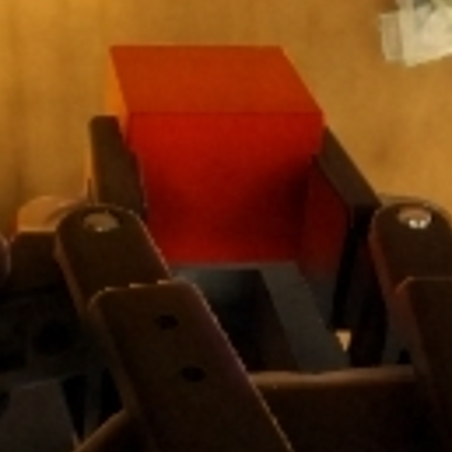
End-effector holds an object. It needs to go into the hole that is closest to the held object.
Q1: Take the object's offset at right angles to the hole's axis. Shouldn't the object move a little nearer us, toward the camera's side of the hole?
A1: Yes
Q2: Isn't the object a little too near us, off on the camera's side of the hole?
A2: No
